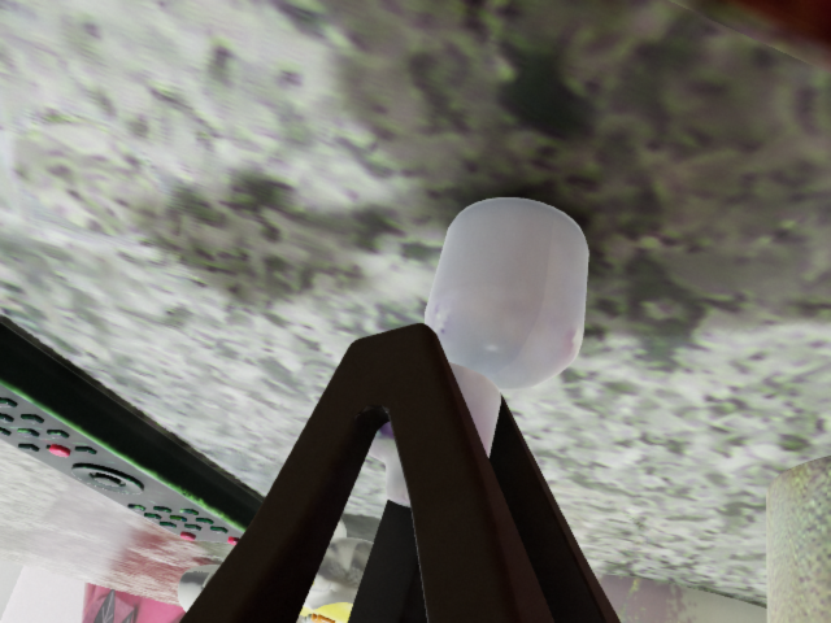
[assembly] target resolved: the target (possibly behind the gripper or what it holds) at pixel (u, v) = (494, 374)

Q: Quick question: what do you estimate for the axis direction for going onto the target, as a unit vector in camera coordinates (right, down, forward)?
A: [0.20, -0.85, 0.49]

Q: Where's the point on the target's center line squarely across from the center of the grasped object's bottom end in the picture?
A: (488, 414)

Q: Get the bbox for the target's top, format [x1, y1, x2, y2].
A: [449, 351, 541, 395]

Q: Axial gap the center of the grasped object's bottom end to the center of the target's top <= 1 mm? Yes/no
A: no

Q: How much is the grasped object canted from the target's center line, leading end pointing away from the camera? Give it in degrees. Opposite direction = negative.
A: -5

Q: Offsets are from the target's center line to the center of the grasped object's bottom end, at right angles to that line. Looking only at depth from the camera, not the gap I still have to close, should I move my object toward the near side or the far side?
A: Toward the far side.

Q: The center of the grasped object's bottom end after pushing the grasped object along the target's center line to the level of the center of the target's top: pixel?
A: (443, 340)

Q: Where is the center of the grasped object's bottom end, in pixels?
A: (435, 380)

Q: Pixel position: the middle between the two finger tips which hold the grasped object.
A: (428, 363)

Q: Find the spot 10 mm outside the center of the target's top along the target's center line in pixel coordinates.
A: (486, 424)

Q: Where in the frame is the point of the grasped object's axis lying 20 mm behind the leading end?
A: (410, 497)

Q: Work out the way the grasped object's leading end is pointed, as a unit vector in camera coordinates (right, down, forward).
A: [0.20, -0.89, 0.41]
